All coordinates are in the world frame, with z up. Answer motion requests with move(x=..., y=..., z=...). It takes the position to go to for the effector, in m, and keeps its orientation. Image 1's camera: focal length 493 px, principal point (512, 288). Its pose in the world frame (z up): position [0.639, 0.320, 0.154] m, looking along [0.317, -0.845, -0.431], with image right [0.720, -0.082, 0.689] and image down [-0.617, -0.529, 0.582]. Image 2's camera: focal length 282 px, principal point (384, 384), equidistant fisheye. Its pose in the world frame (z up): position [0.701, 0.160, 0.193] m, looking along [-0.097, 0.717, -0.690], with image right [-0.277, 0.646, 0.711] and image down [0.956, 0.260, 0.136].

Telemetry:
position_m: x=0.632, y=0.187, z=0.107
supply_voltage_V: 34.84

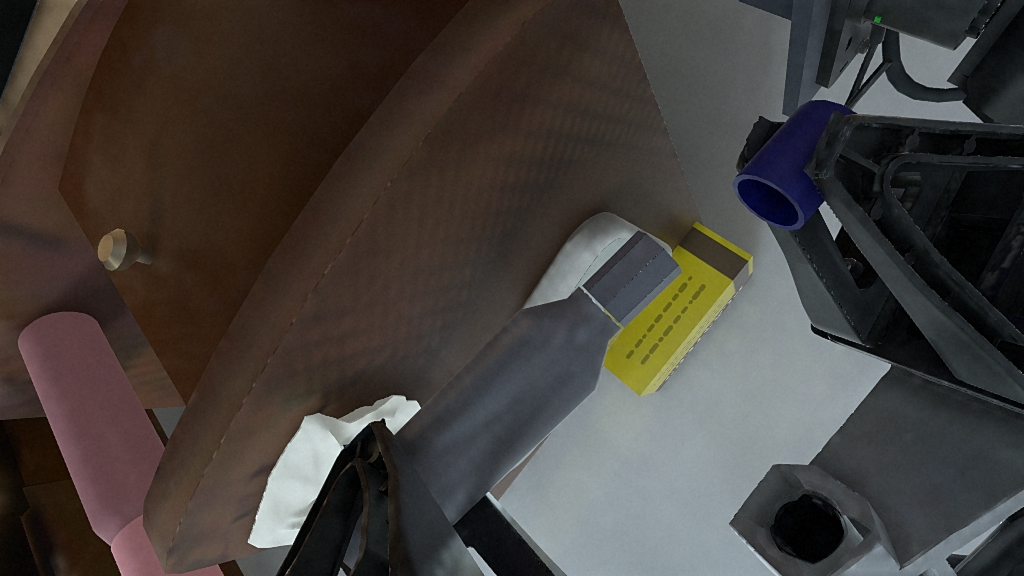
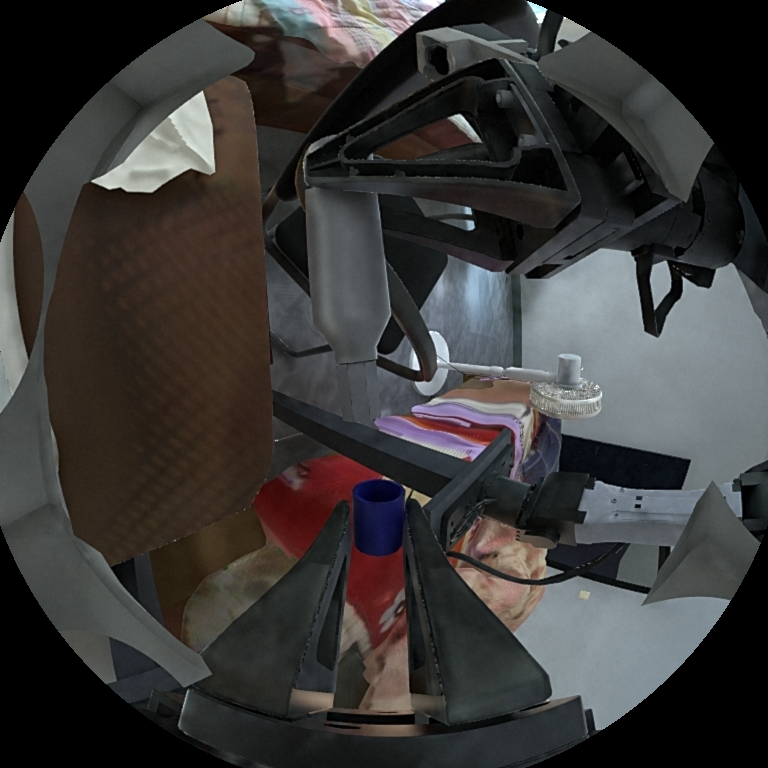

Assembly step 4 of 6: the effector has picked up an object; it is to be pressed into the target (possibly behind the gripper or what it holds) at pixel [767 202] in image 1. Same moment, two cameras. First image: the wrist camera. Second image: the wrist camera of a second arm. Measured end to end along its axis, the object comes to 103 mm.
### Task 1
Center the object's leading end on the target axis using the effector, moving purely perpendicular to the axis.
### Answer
move(x=0.632, y=0.185, z=0.117)
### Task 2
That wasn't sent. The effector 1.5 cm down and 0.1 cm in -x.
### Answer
move(x=0.631, y=0.187, z=0.092)
